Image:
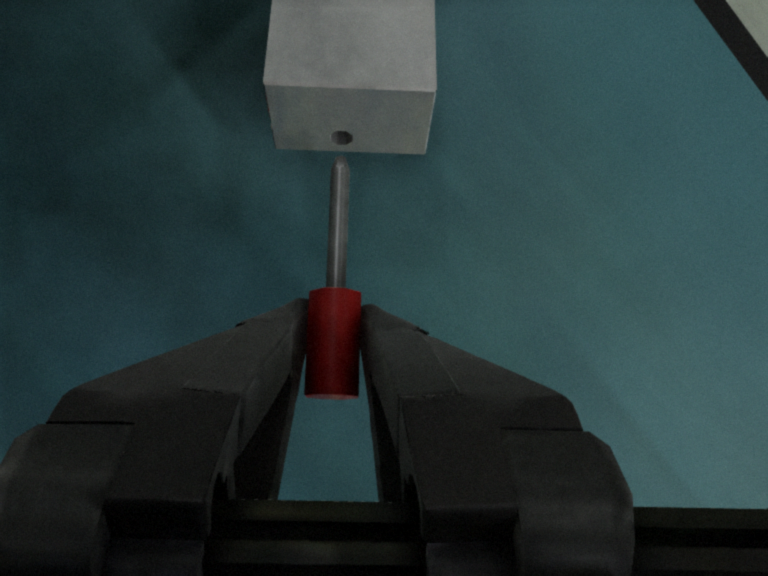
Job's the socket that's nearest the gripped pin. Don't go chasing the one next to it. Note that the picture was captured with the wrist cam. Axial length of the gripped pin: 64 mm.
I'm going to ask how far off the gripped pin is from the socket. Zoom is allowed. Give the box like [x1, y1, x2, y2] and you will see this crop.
[220, 70, 430, 280]
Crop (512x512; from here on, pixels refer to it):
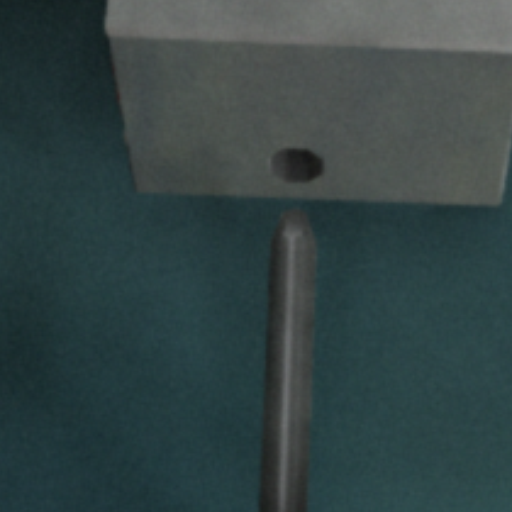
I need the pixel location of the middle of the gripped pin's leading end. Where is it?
x=294, y=212
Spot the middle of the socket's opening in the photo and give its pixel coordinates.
x=296, y=165
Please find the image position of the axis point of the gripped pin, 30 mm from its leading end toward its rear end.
x=284, y=472
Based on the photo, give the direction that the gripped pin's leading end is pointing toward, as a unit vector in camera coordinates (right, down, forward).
[0.02, -0.97, 0.26]
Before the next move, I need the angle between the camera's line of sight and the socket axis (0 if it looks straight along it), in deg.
53°
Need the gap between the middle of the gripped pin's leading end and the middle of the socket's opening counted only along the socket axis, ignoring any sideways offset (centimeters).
1.14 cm
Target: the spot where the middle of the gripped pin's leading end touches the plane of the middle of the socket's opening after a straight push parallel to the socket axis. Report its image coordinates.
x=298, y=128
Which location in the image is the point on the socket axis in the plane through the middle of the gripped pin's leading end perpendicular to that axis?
x=292, y=248
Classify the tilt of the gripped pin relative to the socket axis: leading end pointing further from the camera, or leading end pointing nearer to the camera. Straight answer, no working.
nearer
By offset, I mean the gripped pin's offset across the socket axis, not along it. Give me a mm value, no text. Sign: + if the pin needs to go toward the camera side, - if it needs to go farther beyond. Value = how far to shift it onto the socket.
-6.9
